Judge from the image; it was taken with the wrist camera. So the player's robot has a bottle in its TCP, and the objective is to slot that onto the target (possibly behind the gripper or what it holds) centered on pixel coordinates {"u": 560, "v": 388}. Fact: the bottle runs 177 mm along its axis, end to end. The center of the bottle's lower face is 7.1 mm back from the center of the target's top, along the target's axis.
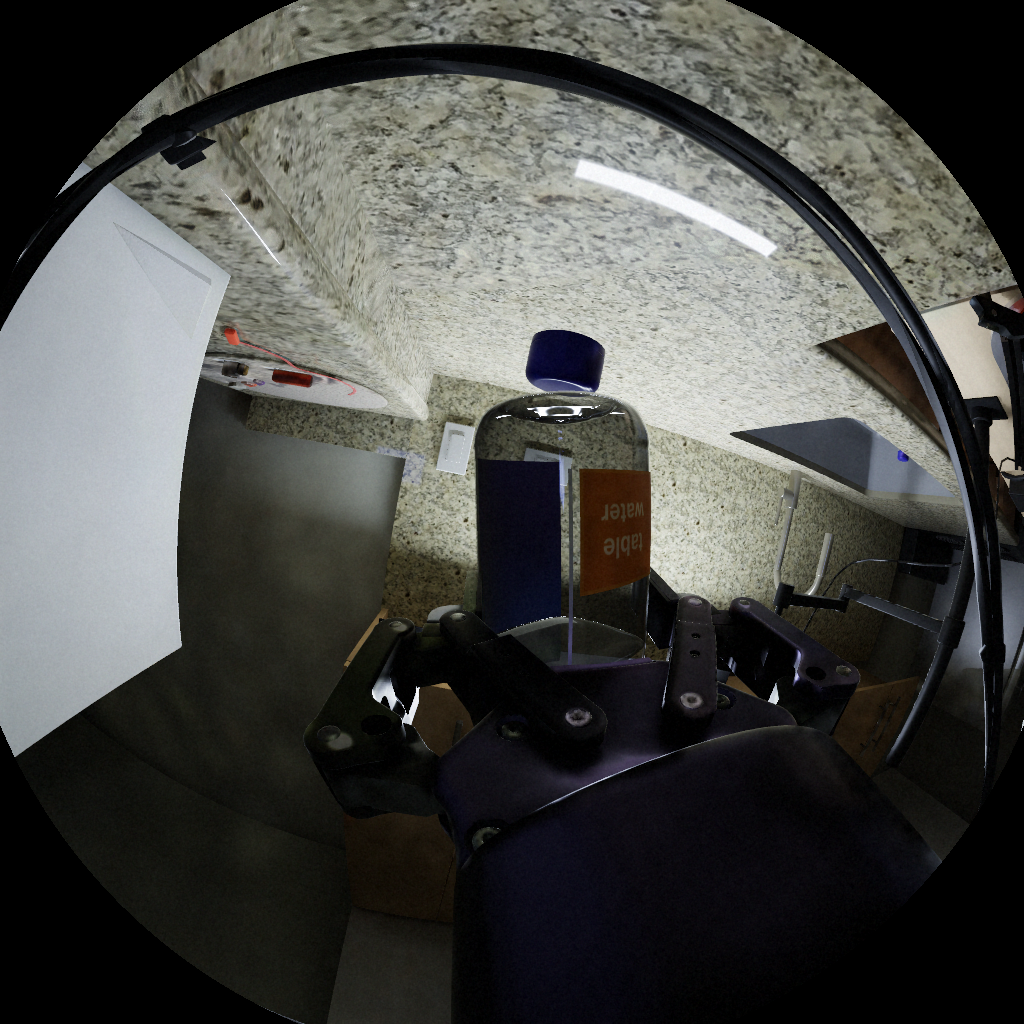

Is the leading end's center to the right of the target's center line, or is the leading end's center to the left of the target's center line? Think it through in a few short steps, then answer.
Leading end at [560, 406], target at [560, 388]
Gap along the axis ≈ 7.1 mm
Pushed straight on, it lands at [564, 389]
Its miss has a component of 4.1 px right
Scale that way ≈ 2.48 px/mm
Offset = 4.1 / 2.48 = 1.7 mm
Answer: Right
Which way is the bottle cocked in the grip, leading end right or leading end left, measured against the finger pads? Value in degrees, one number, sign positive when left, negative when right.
0
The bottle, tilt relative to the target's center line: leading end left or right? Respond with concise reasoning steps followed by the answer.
Leading end at [560, 406]
50 mm back along its center line: [563, 530]
If it were straight, that would be at [534, 528]
The difference has a component of 28.6 px right
At about 2.51 px/mm, that's 28.6 / 2.51 = 11.4 mm
Its rear end leans asin(11.4 / 50) = 13° that way, so its leading end points left
Answer: Left
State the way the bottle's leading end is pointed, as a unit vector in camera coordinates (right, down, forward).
[-0.02, -1.00, -0.06]
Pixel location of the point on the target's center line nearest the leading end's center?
[556, 405]
